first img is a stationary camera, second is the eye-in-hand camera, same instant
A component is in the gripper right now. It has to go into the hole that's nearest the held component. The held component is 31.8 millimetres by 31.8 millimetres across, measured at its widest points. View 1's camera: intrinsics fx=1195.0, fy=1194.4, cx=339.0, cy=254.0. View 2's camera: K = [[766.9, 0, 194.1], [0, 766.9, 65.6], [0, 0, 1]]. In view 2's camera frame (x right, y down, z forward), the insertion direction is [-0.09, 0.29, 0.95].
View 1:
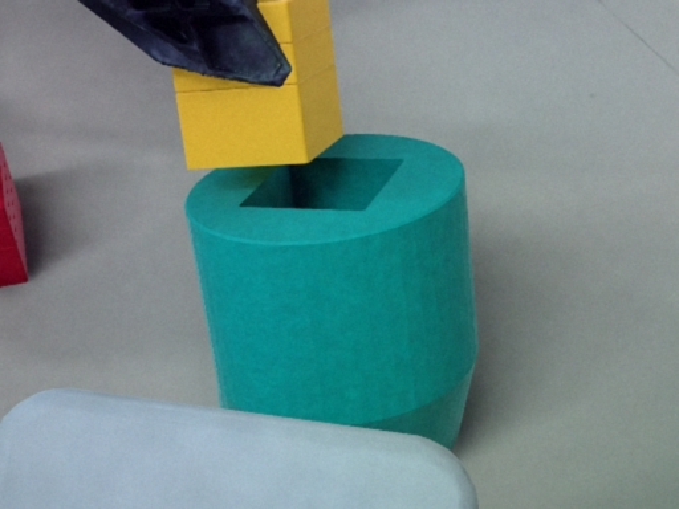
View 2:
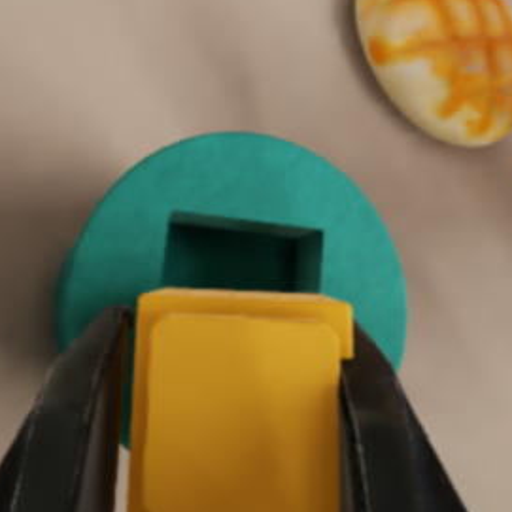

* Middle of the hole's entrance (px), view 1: (323, 182)
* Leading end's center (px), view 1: (267, 151)
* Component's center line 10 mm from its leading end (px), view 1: (262, 113)
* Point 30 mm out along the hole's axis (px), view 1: (308, 68)
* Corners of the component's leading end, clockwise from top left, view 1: (186, 169), (232, 141), (344, 134), (308, 163)
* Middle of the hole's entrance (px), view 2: (239, 300)
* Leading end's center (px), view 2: (241, 377)
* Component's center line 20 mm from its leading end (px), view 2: (241, 394)
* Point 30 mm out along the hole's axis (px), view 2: (264, 301)
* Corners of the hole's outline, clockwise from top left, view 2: (170, 209), (324, 229), (312, 397), (148, 377)
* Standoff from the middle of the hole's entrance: 8.3 mm
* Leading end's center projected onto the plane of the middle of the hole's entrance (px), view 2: (235, 373)
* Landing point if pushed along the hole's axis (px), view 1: (272, 181)

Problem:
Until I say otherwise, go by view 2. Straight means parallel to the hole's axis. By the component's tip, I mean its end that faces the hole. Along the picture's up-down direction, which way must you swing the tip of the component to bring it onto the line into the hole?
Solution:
Downward

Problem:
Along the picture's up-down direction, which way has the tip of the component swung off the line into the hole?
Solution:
Upward

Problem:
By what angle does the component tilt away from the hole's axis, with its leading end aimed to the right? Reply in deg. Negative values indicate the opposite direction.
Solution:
8.2

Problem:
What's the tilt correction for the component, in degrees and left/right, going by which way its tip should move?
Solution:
8.2° left

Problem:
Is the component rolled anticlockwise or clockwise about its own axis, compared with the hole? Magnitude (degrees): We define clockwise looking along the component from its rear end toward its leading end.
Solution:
4.6° anticlockwise

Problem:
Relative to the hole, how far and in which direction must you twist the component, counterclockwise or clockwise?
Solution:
Twist it 4.6° clockwise.

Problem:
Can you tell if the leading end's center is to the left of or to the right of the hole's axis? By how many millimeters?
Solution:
1.1 mm left

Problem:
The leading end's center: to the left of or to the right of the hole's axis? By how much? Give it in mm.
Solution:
1.1 mm left

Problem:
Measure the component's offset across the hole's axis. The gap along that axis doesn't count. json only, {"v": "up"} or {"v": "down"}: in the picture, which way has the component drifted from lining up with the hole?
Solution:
{"v": "down"}

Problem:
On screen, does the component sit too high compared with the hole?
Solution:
No
